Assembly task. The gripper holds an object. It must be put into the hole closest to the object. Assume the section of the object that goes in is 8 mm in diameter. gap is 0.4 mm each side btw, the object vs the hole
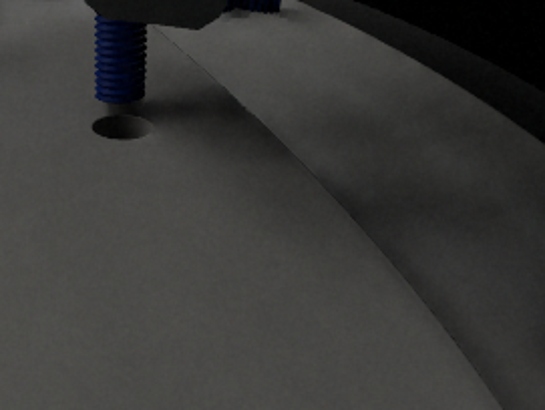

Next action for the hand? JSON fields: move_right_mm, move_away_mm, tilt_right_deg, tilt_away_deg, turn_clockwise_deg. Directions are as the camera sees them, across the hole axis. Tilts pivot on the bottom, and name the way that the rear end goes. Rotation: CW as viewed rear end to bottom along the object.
{"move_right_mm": 0.4, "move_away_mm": -7.4, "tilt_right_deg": -1, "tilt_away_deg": -1, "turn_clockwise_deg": 0}
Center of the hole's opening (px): (122, 126)
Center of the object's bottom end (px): (120, 95)
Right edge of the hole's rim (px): (152, 126)
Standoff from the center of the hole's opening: 2 mm
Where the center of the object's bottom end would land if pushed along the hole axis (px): (120, 107)
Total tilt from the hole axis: 1°
